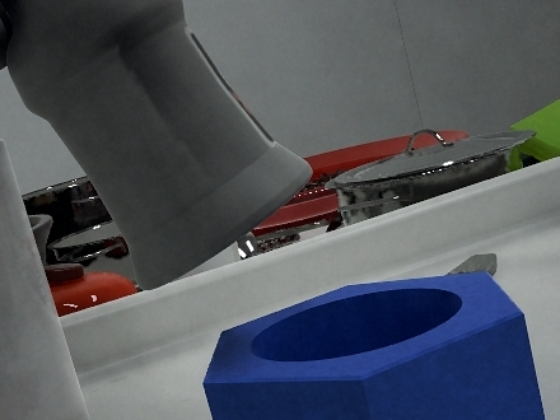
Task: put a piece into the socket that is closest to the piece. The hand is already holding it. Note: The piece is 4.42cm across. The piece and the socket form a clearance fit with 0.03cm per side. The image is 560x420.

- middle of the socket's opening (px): (352, 322)

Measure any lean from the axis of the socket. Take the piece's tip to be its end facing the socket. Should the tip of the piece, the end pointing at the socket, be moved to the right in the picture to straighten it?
No

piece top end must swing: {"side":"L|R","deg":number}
{"side":"R","deg":19.7}
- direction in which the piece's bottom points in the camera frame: [0.58, 0.80, 0.15]
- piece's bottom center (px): (227, 231)
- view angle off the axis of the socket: 74.7 degrees

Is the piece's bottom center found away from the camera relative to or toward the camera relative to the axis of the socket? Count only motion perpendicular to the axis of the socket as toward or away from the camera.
away

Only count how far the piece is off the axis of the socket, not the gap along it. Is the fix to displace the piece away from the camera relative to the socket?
No
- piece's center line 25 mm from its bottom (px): (159, 134)
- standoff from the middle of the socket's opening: 24.9 mm
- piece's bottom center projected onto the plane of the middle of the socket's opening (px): (256, 340)
